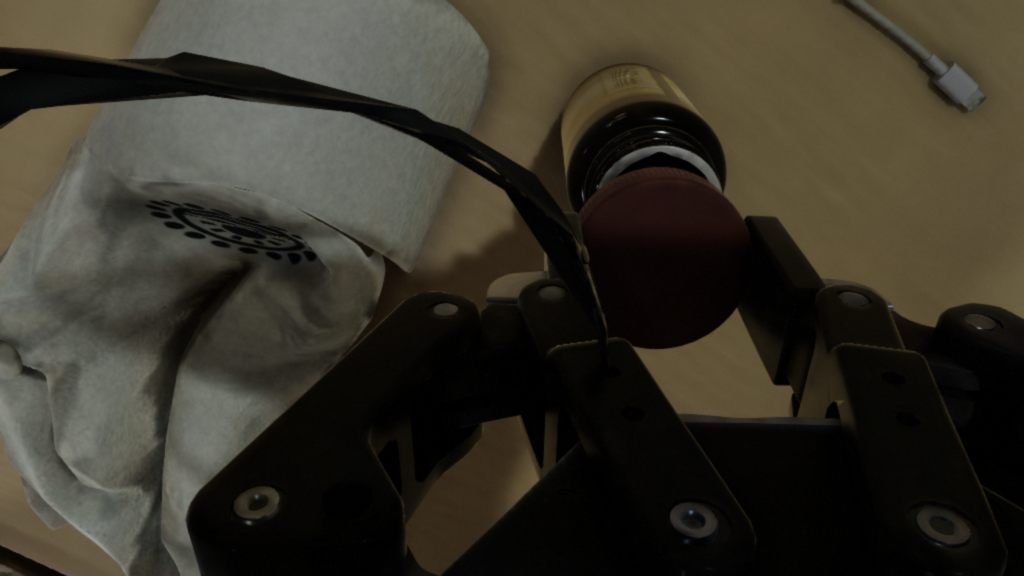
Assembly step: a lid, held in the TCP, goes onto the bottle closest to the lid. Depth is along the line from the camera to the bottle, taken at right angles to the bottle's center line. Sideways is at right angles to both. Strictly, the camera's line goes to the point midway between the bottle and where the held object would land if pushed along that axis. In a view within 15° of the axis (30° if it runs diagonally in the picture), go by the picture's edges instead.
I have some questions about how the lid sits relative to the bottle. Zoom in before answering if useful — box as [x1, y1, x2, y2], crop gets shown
[490, 90, 800, 400]
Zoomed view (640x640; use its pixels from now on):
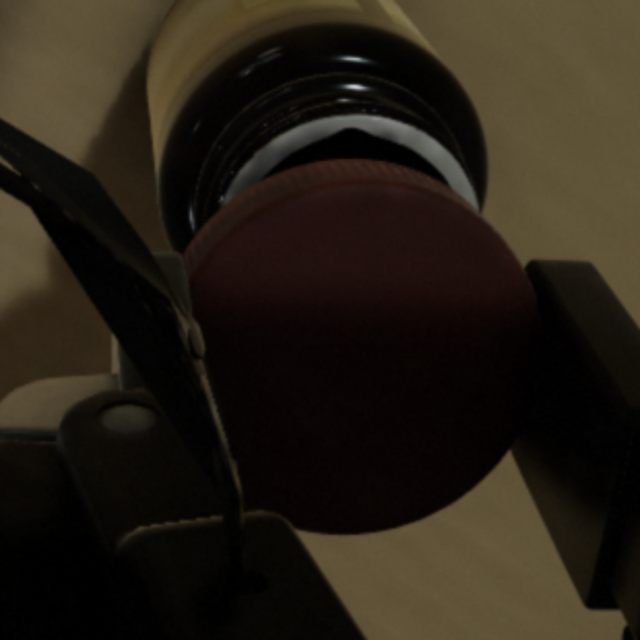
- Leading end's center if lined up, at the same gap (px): (381,335)
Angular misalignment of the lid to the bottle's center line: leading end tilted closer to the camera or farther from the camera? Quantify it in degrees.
Farther, 6°
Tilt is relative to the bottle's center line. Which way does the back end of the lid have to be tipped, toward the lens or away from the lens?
Away from the lens
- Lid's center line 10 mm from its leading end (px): (353,365)
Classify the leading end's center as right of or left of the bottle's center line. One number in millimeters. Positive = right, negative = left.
-4.6
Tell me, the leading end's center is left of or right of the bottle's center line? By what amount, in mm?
Left, 4.6 mm
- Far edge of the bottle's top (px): (386,358)
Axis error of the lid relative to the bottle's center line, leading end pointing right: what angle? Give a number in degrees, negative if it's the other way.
-3
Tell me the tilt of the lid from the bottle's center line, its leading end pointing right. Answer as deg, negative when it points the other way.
-3
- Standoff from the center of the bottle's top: 28.1 mm
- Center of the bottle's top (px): (345,246)
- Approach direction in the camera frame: [0.03, -0.46, 0.89]
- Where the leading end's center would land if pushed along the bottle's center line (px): (308,247)
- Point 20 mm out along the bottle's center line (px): (370,307)
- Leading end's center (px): (338,336)
